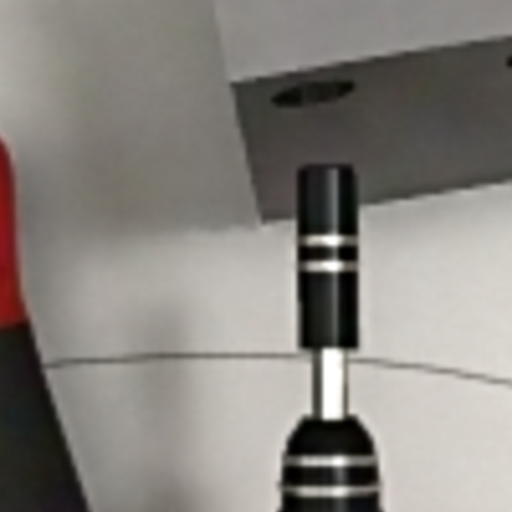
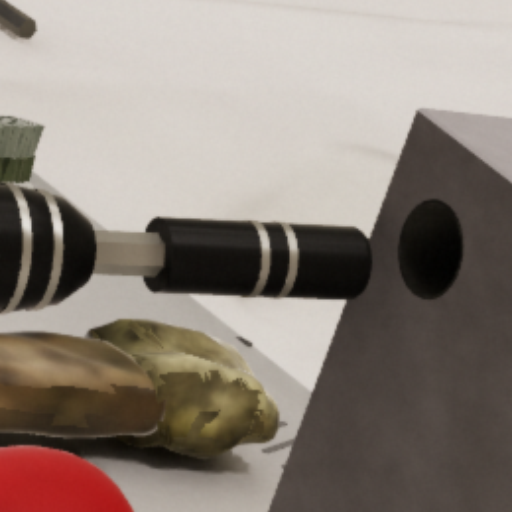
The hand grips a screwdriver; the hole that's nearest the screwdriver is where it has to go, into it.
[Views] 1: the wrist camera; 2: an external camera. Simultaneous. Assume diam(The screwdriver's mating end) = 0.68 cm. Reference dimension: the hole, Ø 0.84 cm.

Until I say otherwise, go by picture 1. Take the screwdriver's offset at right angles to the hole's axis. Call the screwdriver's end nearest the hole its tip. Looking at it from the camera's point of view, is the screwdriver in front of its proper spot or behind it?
behind
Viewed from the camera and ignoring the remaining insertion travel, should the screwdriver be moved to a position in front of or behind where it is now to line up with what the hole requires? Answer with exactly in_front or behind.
in_front
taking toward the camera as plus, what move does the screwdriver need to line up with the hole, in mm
+2.0 mm
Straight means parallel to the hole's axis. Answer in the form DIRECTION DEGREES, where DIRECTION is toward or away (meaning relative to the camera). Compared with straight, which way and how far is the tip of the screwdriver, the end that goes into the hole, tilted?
toward 5.9
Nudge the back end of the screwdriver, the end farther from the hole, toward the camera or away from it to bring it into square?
Toward the camera
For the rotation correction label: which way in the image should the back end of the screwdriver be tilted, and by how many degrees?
Right, 10.0°
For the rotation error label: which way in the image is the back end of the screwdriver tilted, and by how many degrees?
Left, 10.0°
